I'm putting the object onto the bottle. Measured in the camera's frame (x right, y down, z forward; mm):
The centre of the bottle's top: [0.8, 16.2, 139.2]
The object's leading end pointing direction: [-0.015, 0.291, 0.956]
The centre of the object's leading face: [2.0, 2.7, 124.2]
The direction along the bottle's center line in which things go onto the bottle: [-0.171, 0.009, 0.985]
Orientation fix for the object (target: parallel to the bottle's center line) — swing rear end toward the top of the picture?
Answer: no
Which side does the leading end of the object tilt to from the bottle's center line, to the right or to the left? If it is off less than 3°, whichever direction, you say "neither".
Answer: right
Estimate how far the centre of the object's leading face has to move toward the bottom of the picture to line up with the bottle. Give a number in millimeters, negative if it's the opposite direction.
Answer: +13.3
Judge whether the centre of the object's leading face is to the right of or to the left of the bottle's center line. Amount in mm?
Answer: 1.5 mm left
